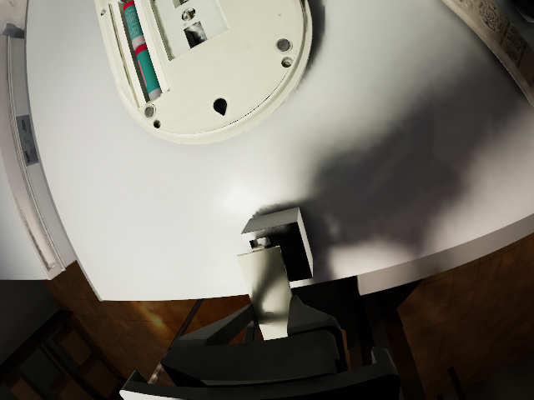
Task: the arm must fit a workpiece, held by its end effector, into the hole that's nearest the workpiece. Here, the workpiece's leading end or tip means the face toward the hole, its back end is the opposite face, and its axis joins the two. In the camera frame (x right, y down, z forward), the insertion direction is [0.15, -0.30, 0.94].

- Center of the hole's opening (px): [260, 244]
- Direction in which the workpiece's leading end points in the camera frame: [0.10, -0.09, 0.99]
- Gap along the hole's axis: 7.4 mm
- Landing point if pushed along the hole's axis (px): [262, 242]
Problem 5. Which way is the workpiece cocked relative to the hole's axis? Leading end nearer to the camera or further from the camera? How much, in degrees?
12.7° further
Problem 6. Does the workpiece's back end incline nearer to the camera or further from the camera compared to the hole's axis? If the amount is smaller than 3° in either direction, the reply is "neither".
Nearer
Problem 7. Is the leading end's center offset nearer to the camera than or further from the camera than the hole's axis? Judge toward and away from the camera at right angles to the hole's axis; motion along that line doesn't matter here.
Nearer
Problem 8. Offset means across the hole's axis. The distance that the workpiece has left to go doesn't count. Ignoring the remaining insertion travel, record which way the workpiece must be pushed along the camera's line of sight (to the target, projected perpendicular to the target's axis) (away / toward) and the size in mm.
Away, 2.0 mm
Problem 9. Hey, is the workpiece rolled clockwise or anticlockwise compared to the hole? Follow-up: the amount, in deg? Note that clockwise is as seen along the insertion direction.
0.7° clockwise
